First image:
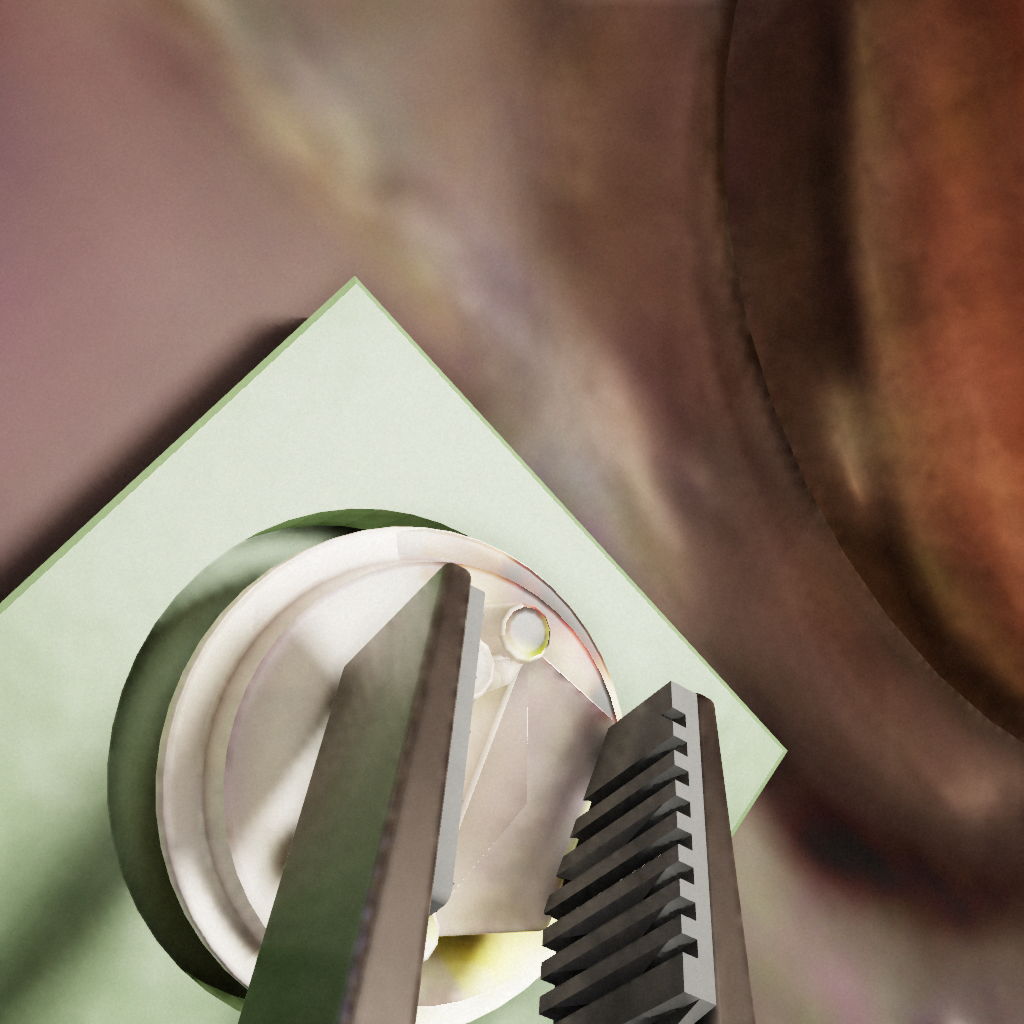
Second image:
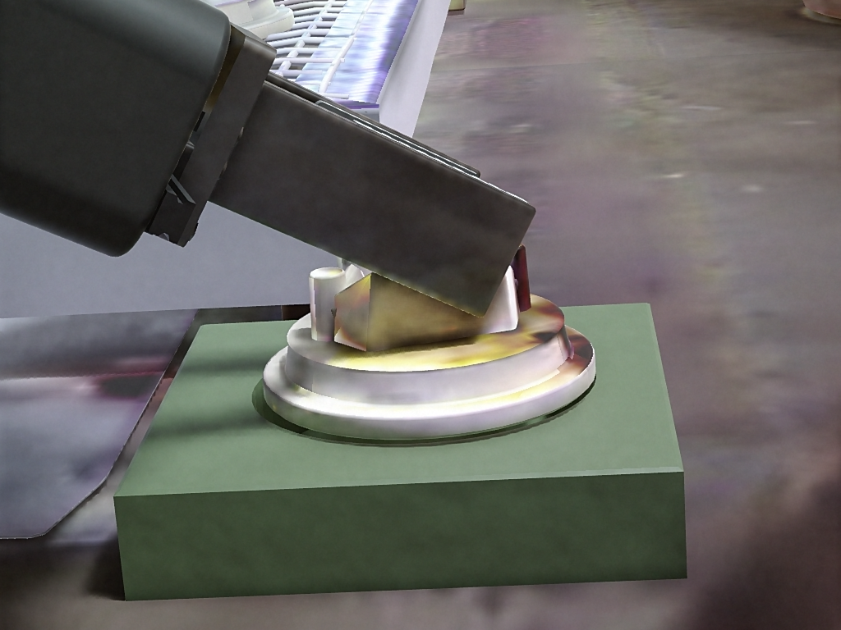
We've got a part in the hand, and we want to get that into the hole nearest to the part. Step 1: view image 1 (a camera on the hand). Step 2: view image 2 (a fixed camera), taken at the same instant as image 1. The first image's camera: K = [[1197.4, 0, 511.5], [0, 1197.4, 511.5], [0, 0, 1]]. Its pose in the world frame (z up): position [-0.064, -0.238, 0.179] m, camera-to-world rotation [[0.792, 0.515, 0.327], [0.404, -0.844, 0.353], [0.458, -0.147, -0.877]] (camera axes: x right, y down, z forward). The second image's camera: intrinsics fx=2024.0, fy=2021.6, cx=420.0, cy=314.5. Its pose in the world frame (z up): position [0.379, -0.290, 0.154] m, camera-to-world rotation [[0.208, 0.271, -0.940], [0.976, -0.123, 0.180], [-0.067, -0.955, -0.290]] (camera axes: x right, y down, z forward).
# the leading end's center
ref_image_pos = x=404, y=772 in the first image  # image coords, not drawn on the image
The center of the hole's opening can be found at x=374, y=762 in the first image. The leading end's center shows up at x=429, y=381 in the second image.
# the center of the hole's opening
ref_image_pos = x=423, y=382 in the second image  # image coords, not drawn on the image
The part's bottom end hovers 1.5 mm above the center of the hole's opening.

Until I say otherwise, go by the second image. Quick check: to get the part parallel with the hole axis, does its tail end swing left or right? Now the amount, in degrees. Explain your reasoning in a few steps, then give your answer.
Leading end at x=429, y=381
10 mm back along its center line: x=426, y=334
If it were straight, that would be at x=426, y=334
The difference has a component of 0.3 px left
At about 4.96 px/mm, that's 0.3 / 4.96 = 0.1 mm
Its tail end leans asin(0.1 / 10) = 1° that way, so its leading end points right
Final answer: Right, 1 deg
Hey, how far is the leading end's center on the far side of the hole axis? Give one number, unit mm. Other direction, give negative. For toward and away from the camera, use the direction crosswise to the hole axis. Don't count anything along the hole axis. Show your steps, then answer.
The second image: leading end at x=429, y=381, hole at x=423, y=382
The first image: leading end at x=404, y=772, hole at x=374, y=762
Let g be the gap along the axis, d the offset away from the second image's camera, and s the offset to the right in the second image
s ≈ 1.3 mm
In the second image it looks 0.1 mm out along the axis: 0.95 g + 0.32 d = 0.1
In the first image it looks 4.3 mm out along the axis: 0.36 g - 0.8 d + 0.49 s = 4.3
Solving: g = 1.4 mm, d = -3.9 mm
Final answer: -3.9
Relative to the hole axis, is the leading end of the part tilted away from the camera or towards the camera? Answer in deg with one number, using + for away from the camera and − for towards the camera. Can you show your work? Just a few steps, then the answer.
Leading end at x=429, y=381
10 mm back along its center line: x=426, y=334
If it were straight, that would be at x=426, y=334
The difference has a component of 0.1 px towards the camera
At about 1.48 px/mm, that's 0.1 / 1.48 = 0.1 mm
Its tail end leans asin(0.1 / 10) = 1° that way, so its leading end points away from the camera
Final answer: 1
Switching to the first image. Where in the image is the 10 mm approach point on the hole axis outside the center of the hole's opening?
x=401, y=764
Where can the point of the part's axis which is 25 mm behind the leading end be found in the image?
x=483, y=783
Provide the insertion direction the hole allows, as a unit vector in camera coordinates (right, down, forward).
[-0.46, 0.15, 0.88]
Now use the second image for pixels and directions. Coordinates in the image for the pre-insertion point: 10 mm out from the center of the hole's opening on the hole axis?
x=420, y=336
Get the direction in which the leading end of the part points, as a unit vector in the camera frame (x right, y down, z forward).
[0.07, 0.95, 0.29]
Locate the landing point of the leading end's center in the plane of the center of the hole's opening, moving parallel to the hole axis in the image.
x=430, y=388
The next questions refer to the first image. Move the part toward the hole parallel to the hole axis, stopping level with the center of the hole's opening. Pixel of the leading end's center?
x=400, y=772
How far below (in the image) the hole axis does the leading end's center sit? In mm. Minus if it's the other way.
0.9
